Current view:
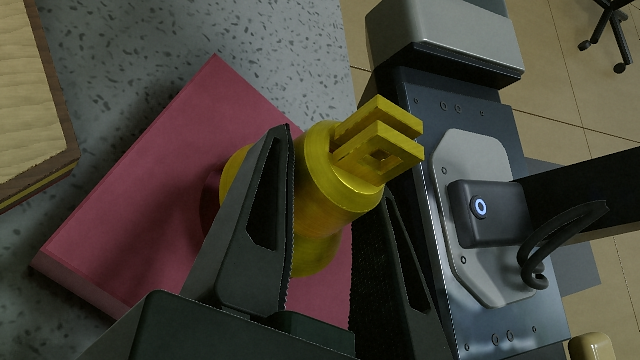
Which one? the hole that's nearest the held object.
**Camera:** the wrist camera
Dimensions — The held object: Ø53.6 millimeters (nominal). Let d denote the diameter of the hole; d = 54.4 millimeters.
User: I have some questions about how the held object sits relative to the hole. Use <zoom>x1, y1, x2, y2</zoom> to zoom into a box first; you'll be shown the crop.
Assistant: <zoom>100, 0, 440, 340</zoom>
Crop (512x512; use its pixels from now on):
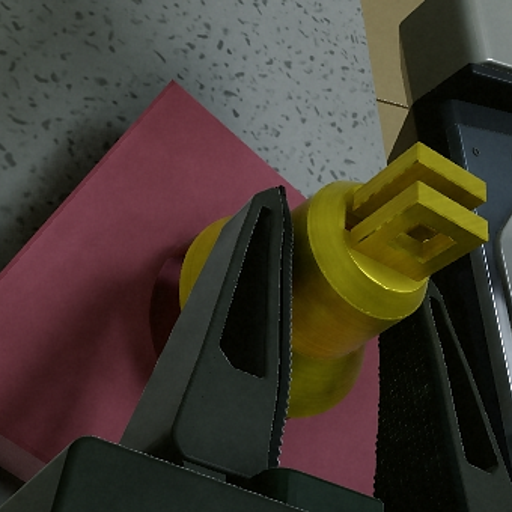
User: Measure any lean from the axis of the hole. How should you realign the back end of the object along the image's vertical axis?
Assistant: Tilt it down
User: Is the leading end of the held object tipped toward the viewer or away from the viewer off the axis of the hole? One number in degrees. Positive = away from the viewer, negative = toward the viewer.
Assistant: -5.9
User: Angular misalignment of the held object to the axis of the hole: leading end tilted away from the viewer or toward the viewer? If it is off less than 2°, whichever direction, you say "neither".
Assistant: toward
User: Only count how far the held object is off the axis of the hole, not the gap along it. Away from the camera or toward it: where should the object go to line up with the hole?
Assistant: Away from it
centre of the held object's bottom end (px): [279, 310]
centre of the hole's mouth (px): [248, 324]
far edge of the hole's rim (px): [321, 290]
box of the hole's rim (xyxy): [149, 227, 332, 428]
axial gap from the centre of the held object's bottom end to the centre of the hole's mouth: 17 mm
